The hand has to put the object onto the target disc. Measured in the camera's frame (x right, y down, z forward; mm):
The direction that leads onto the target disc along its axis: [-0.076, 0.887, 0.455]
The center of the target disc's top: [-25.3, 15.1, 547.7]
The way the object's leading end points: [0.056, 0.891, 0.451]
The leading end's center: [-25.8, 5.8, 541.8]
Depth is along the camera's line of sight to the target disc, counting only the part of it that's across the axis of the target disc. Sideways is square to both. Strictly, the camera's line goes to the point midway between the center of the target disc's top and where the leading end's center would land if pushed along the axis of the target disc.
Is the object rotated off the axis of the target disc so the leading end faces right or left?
Right
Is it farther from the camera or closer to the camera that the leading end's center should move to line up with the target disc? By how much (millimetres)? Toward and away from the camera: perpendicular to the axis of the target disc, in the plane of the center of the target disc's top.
1.0 mm farther
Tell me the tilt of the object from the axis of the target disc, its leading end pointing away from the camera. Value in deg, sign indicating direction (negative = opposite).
-0.4
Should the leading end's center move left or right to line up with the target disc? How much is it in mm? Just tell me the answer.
1.3 mm right
